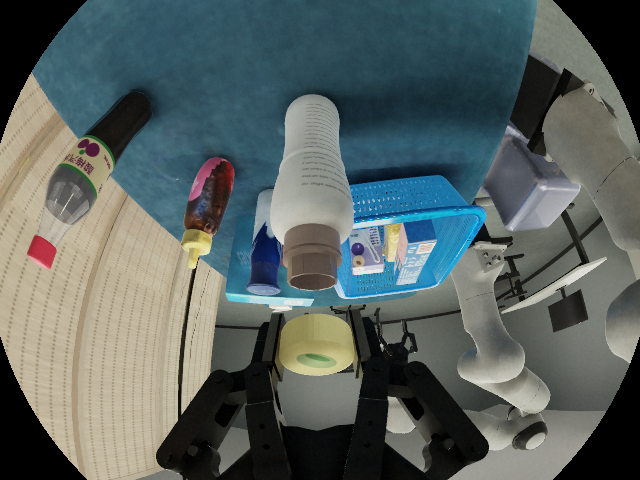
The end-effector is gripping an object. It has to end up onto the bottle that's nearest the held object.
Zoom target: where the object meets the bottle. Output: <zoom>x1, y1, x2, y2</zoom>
<zoom>210, 220, 380, 390</zoom>
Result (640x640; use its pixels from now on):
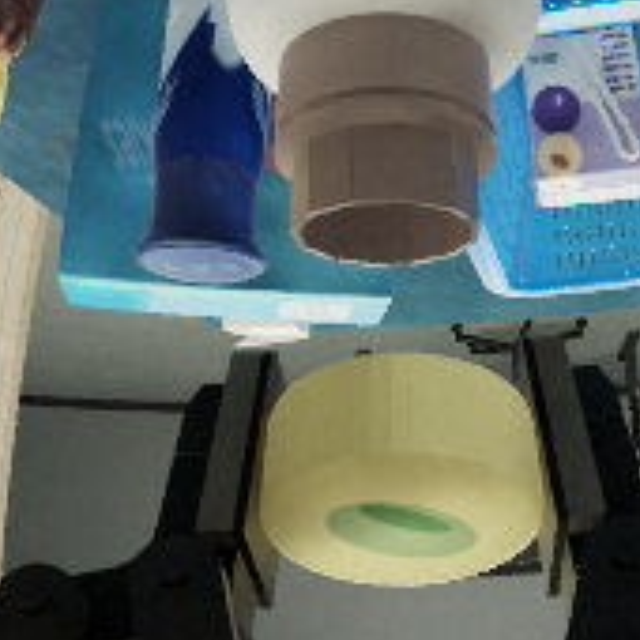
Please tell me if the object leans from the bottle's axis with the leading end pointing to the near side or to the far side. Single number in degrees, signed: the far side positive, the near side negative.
+27.4
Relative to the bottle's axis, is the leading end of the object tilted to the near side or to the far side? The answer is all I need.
Far side
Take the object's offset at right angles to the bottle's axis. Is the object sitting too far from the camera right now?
No
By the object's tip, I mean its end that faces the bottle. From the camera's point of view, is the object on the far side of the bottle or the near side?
The near side
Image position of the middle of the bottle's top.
(386, 236)
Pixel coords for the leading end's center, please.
(400, 430)
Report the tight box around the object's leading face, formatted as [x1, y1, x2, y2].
[269, 348, 531, 495]
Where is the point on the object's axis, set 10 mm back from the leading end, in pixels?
(401, 485)
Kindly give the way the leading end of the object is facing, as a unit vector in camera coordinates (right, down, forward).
[-0.03, -0.53, 0.85]
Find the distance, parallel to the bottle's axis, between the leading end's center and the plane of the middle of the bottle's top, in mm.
36.5 mm
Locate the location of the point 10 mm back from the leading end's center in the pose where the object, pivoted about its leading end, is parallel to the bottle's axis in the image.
(401, 494)
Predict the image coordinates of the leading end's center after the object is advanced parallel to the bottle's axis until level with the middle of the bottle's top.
(396, 211)
